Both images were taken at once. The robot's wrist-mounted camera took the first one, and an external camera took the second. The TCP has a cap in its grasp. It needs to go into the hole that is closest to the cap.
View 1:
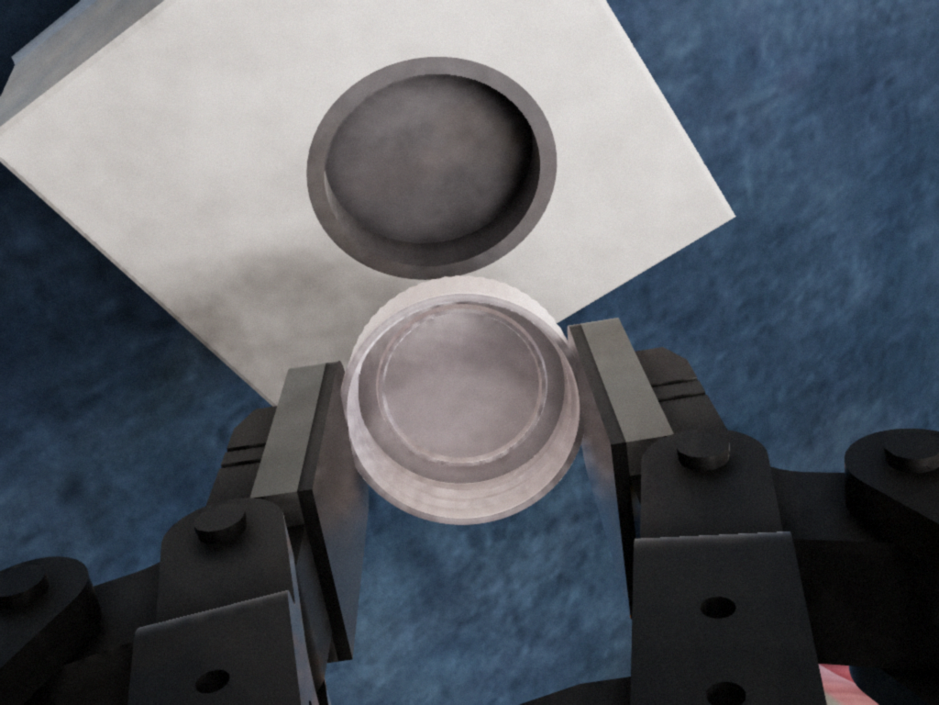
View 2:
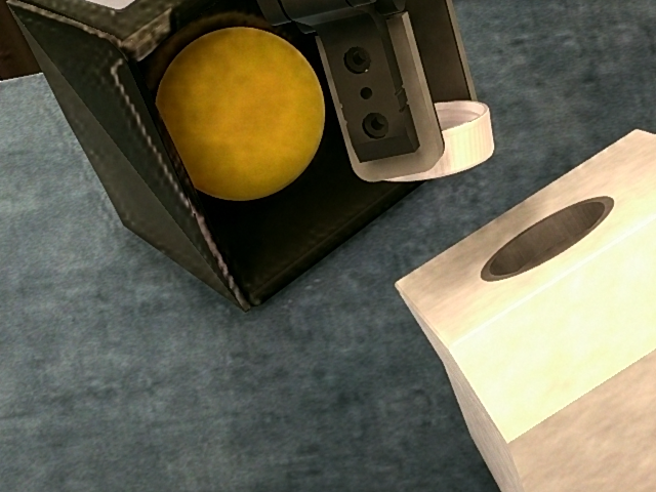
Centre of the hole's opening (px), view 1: [433, 175]
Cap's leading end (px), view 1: [461, 383]
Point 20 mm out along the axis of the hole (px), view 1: [447, 247]
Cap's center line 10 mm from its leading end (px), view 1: [463, 409]
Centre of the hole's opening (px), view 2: [546, 238]
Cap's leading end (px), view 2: [431, 162]
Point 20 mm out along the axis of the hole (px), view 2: [506, 171]
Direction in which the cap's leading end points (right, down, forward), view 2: [0.19, 0.94, 0.29]
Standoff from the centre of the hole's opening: 30.2 mm
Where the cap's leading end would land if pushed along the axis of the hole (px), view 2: [492, 262]
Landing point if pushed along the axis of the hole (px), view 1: [439, 264]

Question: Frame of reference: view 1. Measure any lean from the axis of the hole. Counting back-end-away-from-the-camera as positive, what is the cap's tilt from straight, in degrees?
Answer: -21 degrees

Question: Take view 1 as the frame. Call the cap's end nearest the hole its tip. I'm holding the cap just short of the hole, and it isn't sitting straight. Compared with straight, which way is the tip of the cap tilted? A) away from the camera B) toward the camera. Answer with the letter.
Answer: A

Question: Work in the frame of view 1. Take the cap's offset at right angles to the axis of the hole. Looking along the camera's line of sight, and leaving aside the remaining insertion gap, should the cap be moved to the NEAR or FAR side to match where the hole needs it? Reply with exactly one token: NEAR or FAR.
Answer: NEAR

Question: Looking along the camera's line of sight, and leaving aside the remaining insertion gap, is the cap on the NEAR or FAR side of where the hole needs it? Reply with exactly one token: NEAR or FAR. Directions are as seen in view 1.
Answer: FAR

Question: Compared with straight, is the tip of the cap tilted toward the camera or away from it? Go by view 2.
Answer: The tip is tilted 5° away from the camera.

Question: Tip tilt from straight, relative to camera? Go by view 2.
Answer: 5° away from the camera.
